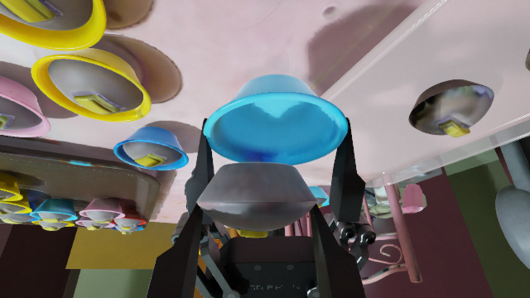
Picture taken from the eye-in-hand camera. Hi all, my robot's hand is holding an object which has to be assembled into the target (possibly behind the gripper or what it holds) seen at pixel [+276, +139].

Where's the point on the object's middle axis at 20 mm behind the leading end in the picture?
(258, 204)
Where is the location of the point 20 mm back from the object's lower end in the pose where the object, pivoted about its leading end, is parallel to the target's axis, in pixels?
(258, 203)
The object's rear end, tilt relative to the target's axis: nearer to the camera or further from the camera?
Further
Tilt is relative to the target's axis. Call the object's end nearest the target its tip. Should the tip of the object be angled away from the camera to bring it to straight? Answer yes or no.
yes
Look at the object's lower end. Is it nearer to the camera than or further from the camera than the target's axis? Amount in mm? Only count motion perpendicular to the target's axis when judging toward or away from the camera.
7.2 mm further
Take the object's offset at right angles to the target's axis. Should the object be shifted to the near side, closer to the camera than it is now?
Yes
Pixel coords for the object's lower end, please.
(258, 166)
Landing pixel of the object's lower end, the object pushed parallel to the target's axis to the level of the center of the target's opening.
(258, 146)
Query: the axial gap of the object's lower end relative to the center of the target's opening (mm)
12.6
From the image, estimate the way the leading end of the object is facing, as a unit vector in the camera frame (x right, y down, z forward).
[0.01, -0.98, 0.19]
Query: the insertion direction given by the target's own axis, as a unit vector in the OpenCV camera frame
[-0.02, -0.89, 0.45]
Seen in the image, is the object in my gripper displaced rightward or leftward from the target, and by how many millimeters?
Leftward, 9.9 mm
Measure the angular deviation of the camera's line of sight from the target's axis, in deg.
61.3
